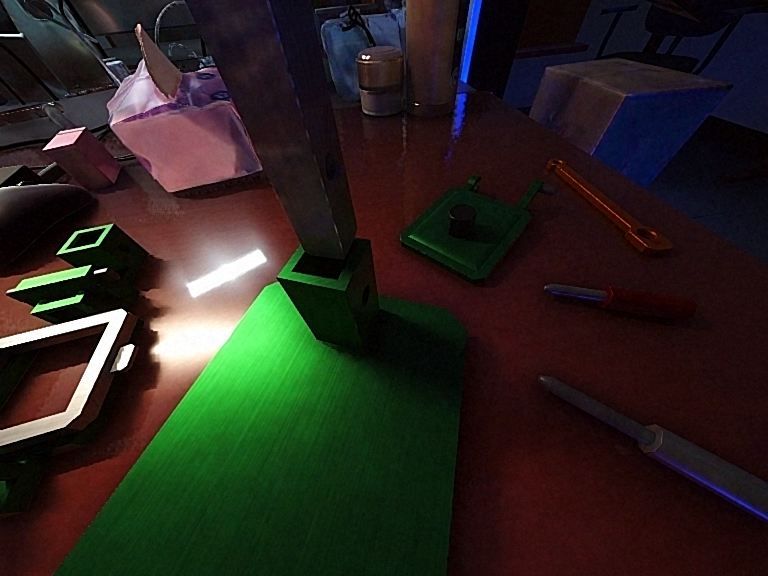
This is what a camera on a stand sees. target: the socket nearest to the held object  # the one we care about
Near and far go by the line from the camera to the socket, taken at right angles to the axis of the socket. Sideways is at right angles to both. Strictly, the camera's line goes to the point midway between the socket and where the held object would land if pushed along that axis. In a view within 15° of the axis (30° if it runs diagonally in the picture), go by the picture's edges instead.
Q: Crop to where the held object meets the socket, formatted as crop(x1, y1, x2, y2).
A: crop(220, 40, 500, 320)
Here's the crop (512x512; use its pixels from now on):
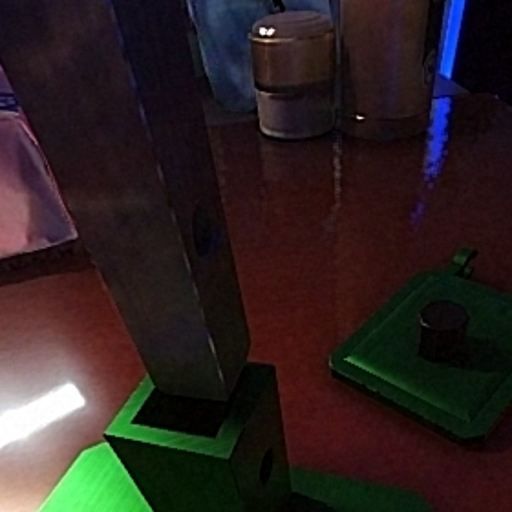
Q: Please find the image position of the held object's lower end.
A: (208, 375)
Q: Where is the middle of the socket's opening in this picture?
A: (193, 397)
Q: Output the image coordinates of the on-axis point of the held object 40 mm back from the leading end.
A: (120, 112)
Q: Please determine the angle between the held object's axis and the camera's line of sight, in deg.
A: 50°
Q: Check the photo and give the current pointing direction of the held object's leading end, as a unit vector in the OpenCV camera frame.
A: [0.08, 0.60, 0.80]
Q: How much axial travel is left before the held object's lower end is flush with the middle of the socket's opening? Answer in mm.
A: 1 mm
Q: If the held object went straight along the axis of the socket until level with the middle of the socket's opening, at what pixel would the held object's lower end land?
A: (209, 380)
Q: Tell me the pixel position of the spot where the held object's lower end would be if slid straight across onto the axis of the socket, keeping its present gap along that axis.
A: (191, 392)
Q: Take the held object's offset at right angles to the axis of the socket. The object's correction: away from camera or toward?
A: Toward the camera.
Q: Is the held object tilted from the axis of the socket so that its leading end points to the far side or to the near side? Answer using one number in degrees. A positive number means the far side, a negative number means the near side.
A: 0
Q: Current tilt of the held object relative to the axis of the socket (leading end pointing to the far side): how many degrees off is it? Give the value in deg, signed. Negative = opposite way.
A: 0
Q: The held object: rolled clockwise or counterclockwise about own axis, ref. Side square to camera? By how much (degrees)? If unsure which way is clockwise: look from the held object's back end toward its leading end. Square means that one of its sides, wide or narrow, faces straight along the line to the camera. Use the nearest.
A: clockwise, 33°
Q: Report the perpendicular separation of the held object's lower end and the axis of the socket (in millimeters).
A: 5 mm
